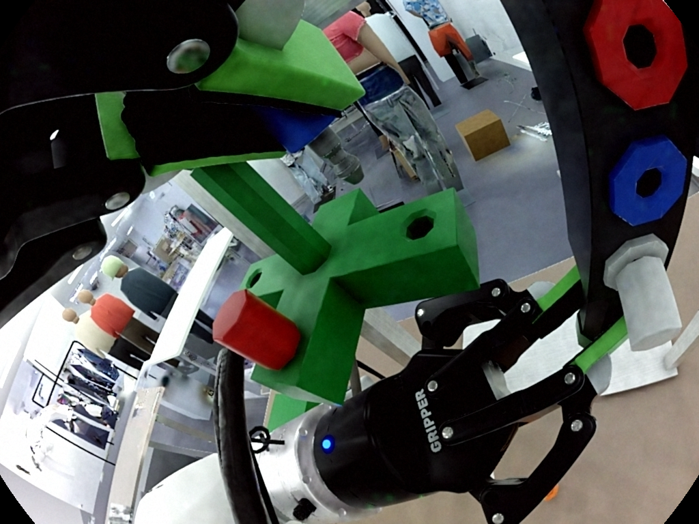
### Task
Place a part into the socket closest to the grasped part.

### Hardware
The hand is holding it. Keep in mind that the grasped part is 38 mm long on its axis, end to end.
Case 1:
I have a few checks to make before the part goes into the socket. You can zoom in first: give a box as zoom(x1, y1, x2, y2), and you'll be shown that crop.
zoom(230, 70, 460, 300)
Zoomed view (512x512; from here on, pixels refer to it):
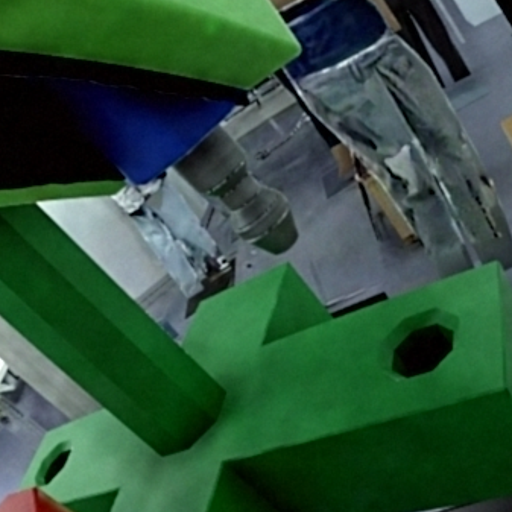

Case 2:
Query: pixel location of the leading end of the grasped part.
(287, 245)

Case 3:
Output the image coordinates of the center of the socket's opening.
(417, 342)

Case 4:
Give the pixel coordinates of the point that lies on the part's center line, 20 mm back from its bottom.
(171, 119)

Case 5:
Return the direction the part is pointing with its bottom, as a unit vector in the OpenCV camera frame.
[0.63, 0.59, 0.51]

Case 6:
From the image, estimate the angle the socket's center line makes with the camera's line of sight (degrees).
54 degrees

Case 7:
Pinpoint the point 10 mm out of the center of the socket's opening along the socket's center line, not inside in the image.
(380, 288)

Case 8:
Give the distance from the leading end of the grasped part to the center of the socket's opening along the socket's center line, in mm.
20.8 mm

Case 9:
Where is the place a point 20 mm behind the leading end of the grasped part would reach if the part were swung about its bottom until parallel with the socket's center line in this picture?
(178, 114)

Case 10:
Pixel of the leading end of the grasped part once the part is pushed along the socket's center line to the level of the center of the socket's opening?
(375, 359)

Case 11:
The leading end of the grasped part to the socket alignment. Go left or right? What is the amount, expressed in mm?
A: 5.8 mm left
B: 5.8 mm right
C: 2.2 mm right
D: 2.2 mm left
B

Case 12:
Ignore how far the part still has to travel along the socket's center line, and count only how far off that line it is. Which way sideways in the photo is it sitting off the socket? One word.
left

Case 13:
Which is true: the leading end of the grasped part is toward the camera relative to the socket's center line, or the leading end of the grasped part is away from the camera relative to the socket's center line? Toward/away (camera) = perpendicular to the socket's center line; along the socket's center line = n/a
away

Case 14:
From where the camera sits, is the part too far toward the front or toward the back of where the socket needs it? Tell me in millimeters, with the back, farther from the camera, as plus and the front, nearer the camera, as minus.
+2.4 mm

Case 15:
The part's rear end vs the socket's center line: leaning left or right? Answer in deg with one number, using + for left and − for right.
2

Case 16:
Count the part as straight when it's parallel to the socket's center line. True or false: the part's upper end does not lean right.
true

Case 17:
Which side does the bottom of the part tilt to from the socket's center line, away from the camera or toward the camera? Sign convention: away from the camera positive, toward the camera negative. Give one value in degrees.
-2

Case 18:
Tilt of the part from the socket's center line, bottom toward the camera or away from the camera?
toward
